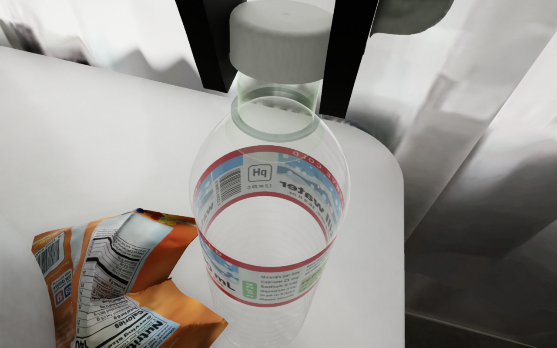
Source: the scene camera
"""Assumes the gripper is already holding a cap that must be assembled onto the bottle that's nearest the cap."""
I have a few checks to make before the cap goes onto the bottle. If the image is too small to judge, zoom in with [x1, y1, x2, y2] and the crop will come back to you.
[160, 20, 380, 240]
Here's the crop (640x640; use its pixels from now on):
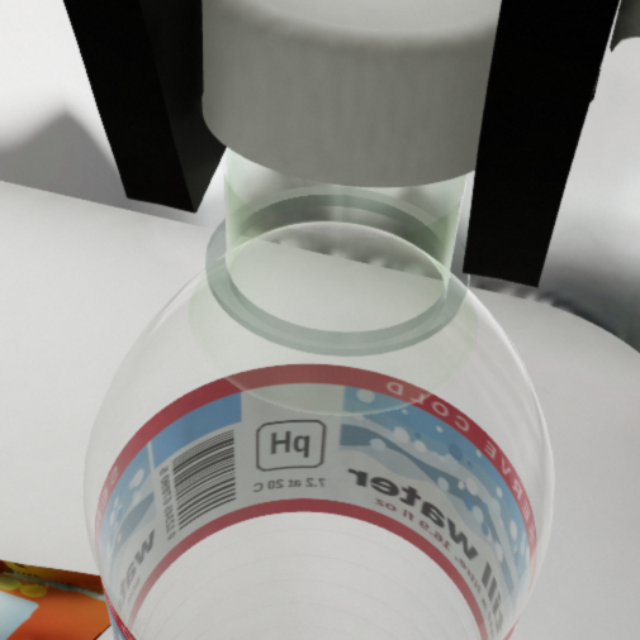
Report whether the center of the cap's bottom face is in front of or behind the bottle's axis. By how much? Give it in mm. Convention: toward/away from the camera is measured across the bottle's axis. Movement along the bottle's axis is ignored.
in front, 2.5 mm
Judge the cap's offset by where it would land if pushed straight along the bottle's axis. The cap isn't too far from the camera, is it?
No, it isn't.
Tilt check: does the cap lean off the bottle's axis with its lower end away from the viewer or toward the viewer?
toward
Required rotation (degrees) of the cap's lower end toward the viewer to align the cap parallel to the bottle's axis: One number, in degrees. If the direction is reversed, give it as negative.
-4.6
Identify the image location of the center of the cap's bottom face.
[355, 113]
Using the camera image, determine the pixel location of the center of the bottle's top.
[338, 257]
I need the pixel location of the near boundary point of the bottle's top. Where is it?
[330, 346]
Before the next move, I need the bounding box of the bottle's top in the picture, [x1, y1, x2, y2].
[205, 184, 471, 346]
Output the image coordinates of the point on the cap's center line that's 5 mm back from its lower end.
[360, 58]
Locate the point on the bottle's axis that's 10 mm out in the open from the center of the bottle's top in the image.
[345, 175]
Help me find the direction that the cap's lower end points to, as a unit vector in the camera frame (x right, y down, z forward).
[-0.08, 0.72, 0.68]
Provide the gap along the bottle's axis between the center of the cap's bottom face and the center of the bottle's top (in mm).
17.9 mm
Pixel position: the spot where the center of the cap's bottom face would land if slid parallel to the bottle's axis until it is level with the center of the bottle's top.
[341, 271]
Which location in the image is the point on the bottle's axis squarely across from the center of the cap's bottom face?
[352, 100]
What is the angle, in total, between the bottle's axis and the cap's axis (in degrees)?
4.6°
